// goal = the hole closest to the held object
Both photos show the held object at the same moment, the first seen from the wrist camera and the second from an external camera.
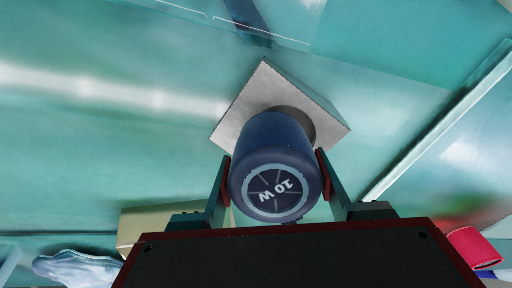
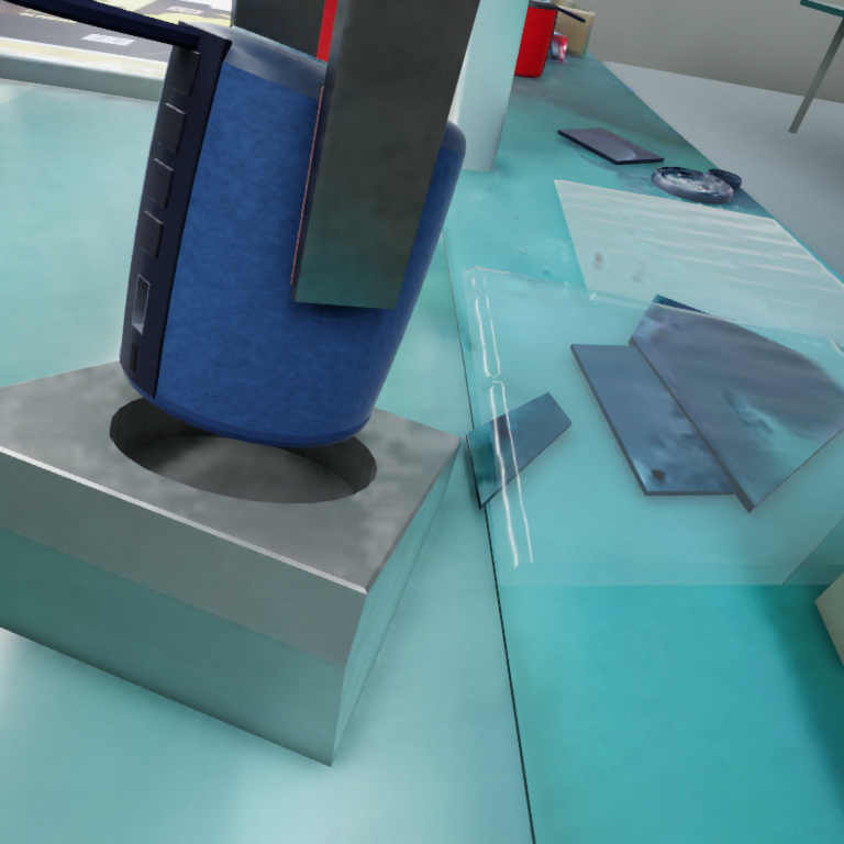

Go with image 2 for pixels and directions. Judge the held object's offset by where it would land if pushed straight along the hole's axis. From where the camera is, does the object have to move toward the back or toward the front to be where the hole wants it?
front

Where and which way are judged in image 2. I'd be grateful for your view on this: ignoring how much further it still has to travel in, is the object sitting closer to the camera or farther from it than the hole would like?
farther

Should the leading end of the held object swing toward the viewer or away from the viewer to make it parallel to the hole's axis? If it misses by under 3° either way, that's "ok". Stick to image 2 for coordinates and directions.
toward

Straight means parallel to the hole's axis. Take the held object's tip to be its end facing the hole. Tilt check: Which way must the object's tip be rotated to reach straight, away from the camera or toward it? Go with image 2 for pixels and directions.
The tip must be rotated 8° toward the camera.
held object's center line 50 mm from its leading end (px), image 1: (273, 165)
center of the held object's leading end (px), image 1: (271, 141)
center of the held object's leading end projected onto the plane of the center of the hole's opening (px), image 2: (243, 424)
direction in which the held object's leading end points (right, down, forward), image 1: [0.04, -0.44, 0.90]
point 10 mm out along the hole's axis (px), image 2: (257, 408)

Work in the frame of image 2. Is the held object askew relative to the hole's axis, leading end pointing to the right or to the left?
left

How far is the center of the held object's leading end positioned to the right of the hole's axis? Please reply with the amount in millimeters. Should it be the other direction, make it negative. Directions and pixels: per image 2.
-3.2

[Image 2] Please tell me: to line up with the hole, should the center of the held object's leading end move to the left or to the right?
right
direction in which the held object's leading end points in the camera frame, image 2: [-0.34, 0.85, 0.40]
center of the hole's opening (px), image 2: (251, 439)
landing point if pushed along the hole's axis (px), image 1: (273, 136)
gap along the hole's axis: 14.0 mm
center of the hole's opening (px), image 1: (282, 136)
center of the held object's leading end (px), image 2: (252, 382)
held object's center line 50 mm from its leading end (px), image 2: (295, 222)
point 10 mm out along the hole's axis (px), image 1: (282, 140)
